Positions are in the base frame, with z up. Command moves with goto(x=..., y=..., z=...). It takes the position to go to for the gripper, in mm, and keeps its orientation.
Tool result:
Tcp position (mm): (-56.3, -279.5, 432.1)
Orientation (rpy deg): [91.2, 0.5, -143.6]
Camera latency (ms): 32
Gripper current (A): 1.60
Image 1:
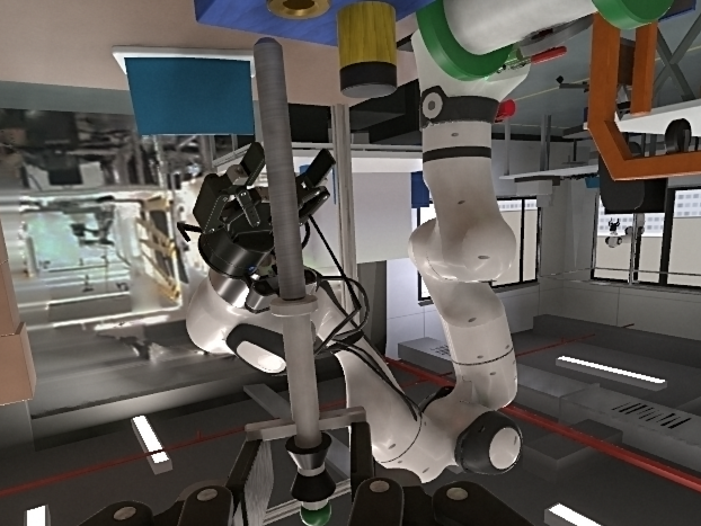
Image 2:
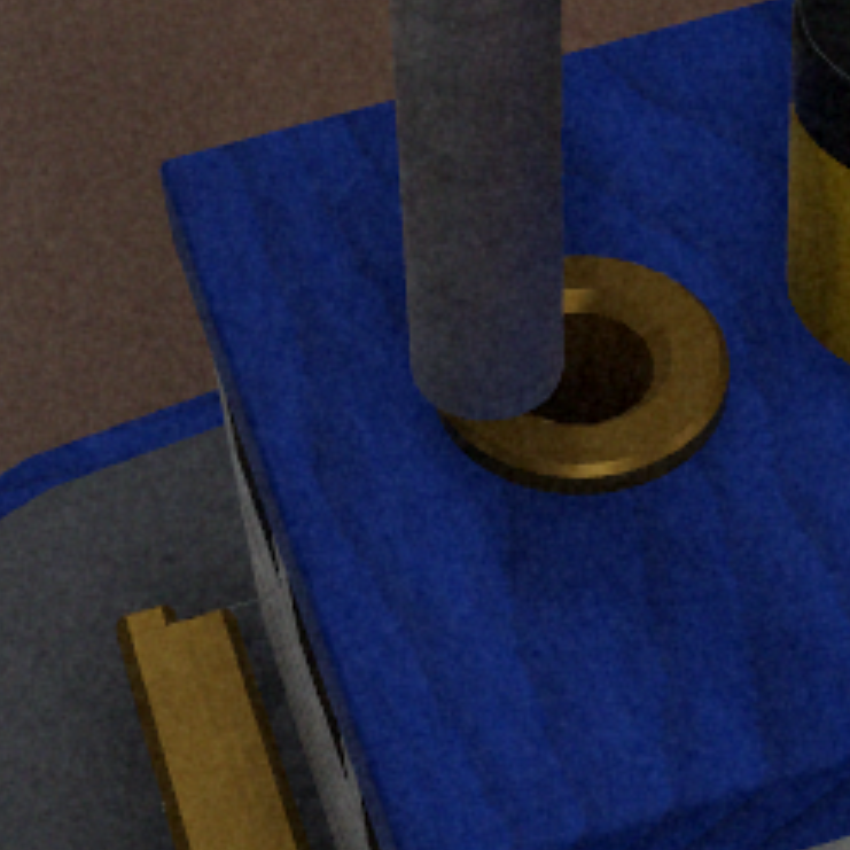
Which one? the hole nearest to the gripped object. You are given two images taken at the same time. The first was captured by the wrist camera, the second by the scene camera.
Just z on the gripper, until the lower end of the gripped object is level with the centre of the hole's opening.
goto(x=-56.3, y=-279.5, z=425.1)
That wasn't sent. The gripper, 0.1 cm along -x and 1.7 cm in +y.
goto(x=-57.3, y=-262.5, z=432.1)
